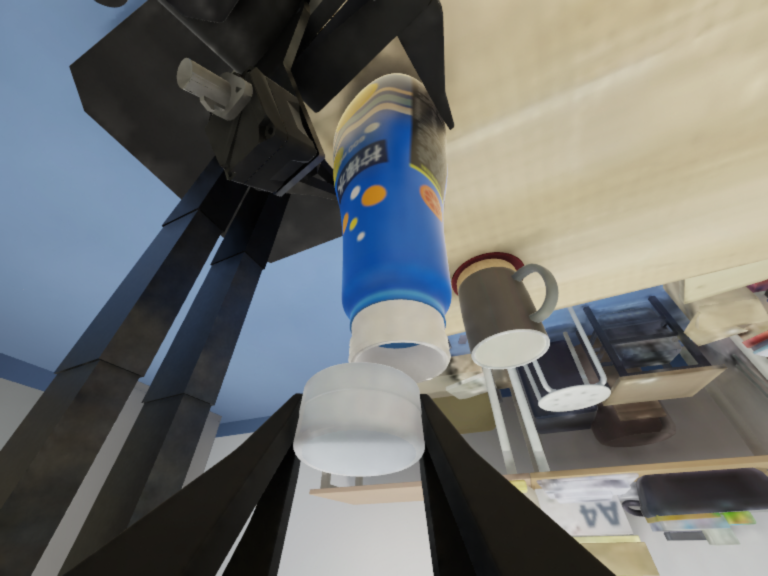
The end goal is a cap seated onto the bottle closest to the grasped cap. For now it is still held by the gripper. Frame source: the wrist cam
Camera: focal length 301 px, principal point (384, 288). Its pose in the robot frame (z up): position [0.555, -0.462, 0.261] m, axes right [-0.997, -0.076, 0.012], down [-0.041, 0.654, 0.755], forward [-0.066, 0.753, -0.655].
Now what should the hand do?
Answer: Tilt the cap's tail end 8° away from the camera, pivoting on its leading end. Shift the cap 13.1 mm right and 11.0 mm towards the camera. Then guide it straight on.

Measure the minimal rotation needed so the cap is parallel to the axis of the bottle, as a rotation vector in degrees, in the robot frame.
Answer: [-8, -1, 0]

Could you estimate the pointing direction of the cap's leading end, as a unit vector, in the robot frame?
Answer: [-0.01, 0.14, -0.99]

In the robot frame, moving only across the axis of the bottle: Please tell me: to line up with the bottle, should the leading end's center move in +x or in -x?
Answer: -x

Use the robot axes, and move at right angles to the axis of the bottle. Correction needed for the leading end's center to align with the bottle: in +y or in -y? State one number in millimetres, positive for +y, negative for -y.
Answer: -11.9
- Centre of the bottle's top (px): (399, 365)
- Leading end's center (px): (362, 395)
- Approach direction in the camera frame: [-0.01, -0.76, 0.66]
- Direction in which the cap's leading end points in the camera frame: [-0.01, -0.65, 0.76]
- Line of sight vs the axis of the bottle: 64°
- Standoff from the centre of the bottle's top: 6.0 mm
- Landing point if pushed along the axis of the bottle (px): (362, 379)
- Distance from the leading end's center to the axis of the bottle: 17.1 mm
